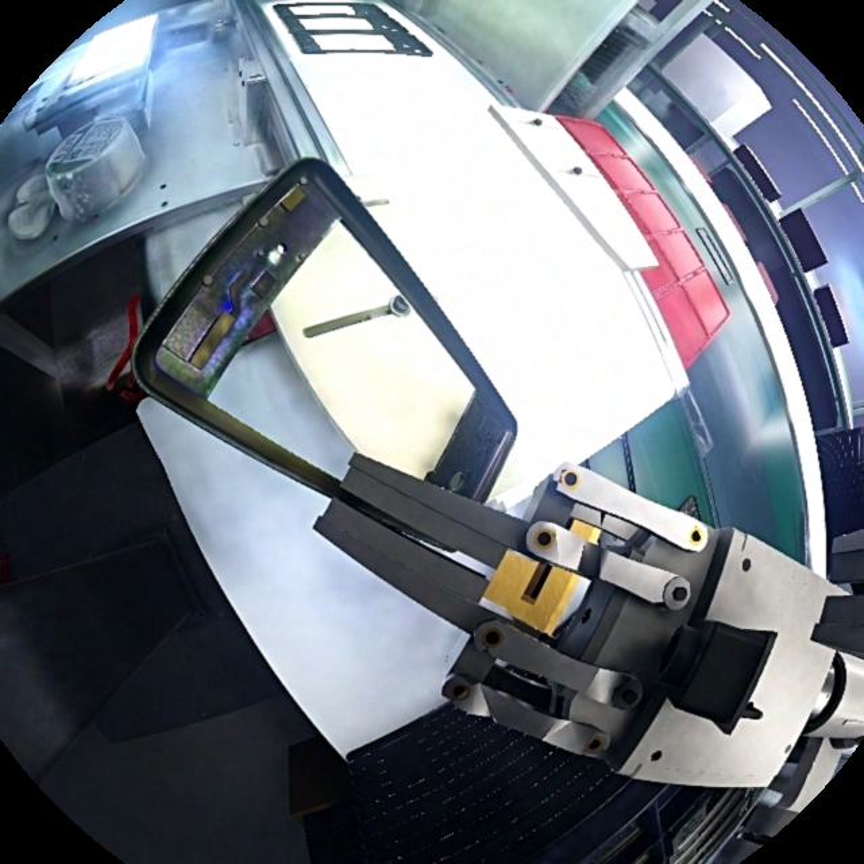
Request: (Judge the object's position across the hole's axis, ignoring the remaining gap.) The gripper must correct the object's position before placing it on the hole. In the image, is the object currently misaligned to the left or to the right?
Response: To the left
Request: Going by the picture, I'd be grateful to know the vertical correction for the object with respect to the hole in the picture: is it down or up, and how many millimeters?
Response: Down, 2.9 mm
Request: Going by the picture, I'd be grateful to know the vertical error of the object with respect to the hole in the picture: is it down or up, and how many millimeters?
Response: Up, 2.9 mm
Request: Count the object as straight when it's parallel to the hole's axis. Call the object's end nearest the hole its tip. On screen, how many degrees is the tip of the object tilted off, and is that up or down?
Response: 4°, up
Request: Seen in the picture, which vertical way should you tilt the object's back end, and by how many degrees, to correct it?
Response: Up, 4°
